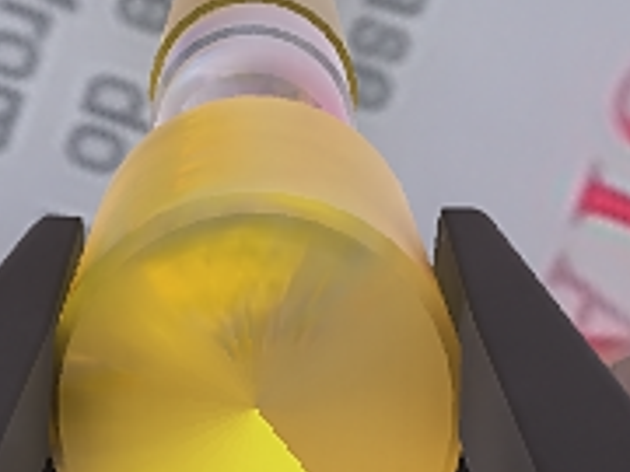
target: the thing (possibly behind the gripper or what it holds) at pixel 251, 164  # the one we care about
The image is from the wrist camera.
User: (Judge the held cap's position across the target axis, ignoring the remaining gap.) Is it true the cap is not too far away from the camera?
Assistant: Yes

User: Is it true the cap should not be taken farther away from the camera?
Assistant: No
